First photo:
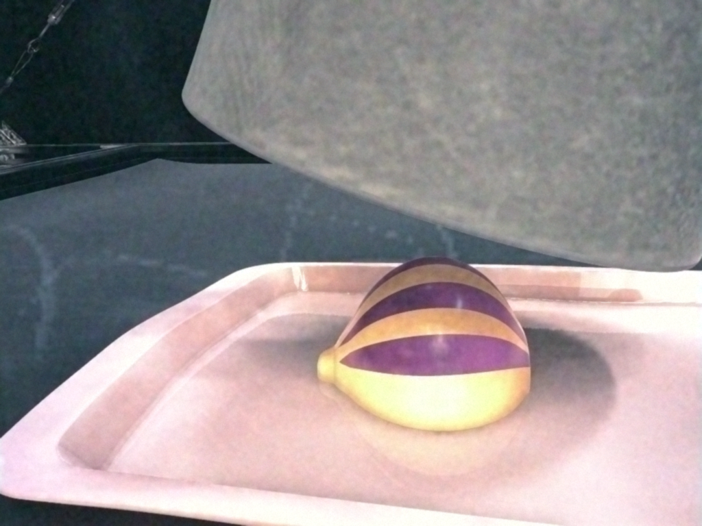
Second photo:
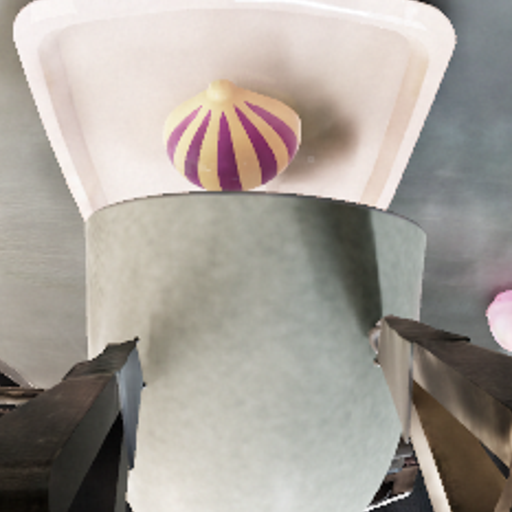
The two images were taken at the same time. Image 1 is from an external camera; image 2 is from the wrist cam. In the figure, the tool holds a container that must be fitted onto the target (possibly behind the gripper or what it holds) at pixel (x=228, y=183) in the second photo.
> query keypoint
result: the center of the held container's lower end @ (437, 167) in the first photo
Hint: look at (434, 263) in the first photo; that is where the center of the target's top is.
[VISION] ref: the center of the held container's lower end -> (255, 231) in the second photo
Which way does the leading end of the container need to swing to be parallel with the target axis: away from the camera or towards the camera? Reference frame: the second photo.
Away
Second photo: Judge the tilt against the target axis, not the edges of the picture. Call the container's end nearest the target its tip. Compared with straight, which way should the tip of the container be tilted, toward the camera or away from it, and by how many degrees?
Away from the camera, 19°
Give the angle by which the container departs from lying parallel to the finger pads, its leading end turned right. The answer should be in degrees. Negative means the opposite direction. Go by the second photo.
6
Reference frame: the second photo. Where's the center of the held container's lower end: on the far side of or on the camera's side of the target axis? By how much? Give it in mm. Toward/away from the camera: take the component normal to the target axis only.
Camera's side, 0.5 mm
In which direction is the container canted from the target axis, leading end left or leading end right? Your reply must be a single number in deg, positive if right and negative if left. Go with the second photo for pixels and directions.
0
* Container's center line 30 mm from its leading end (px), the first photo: (479, 43)
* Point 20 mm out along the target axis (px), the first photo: (434, 179)
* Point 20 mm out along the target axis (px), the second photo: (226, 228)
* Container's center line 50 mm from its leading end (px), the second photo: (251, 367)
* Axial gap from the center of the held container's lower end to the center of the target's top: 21.5 mm
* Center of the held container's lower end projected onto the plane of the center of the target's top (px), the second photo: (256, 183)
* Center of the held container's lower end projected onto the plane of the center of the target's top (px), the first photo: (436, 252)
